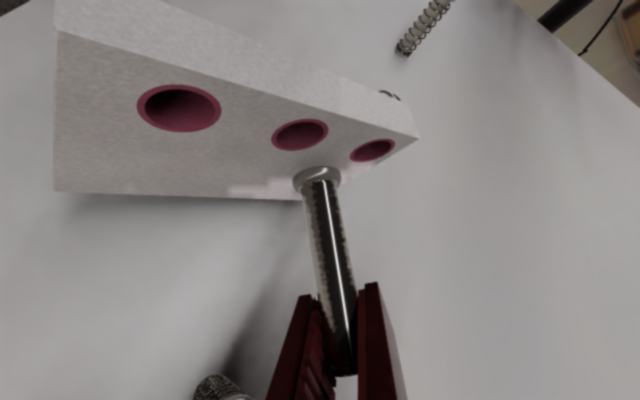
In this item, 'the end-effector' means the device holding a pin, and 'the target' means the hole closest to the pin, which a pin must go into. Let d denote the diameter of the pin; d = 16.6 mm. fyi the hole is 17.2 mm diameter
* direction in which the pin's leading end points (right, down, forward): [-0.17, -0.94, 0.31]
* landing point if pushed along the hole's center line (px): (305, 134)
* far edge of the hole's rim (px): (303, 147)
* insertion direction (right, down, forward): [-0.22, -0.93, 0.30]
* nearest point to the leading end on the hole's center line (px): (309, 177)
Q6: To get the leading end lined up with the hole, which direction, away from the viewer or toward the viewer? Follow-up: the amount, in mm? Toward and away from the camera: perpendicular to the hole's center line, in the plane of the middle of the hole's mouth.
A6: away, 0.1 mm
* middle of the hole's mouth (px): (300, 136)
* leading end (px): (316, 175)
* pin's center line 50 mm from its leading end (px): (344, 334)
